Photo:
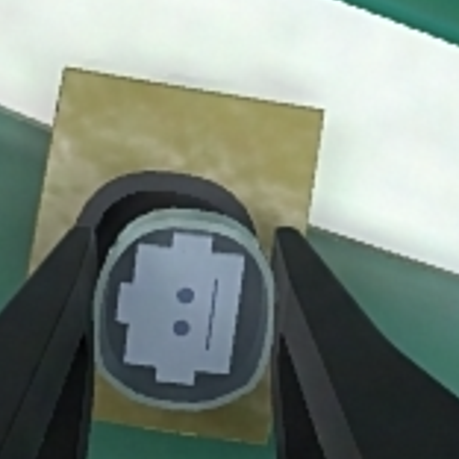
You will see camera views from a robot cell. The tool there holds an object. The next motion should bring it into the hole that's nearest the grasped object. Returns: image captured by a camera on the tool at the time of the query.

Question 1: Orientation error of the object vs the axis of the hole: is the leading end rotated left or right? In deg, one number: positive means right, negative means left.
1
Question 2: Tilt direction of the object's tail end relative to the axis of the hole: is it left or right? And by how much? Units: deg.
Left, 1°
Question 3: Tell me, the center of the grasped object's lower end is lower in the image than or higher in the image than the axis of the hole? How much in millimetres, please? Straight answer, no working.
0.0 mm
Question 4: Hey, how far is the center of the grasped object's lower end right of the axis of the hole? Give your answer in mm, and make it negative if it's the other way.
3.8
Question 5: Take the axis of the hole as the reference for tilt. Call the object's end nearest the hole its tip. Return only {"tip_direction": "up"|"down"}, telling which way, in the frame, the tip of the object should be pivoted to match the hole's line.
{"tip_direction": "down"}
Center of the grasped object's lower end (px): (183, 300)
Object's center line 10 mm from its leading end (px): (183, 319)
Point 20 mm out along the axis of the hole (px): (159, 295)
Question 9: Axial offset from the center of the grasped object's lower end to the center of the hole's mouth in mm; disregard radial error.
Unclear when looking along the axis: probably 21 to 37 mm. A look from the side would settle it.
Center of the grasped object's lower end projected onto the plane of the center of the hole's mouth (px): (182, 279)
